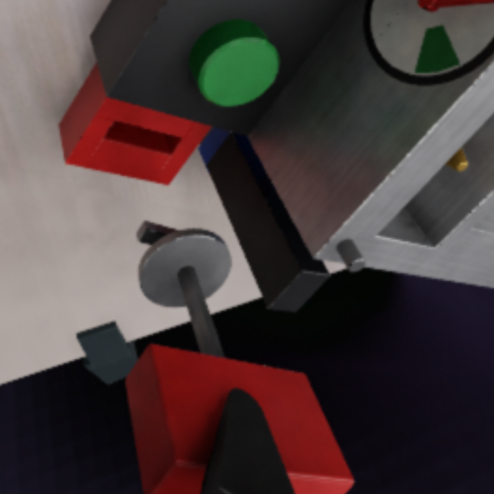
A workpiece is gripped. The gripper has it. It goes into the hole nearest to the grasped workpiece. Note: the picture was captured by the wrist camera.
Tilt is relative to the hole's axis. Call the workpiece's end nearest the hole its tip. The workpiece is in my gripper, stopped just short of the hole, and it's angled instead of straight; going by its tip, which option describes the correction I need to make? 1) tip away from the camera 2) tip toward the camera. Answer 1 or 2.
2
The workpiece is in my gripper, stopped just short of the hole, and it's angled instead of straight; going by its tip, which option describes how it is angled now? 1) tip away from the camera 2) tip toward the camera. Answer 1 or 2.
1
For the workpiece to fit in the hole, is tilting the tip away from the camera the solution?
No
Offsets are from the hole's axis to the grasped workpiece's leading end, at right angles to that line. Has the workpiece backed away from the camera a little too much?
Yes
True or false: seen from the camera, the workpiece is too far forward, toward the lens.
False
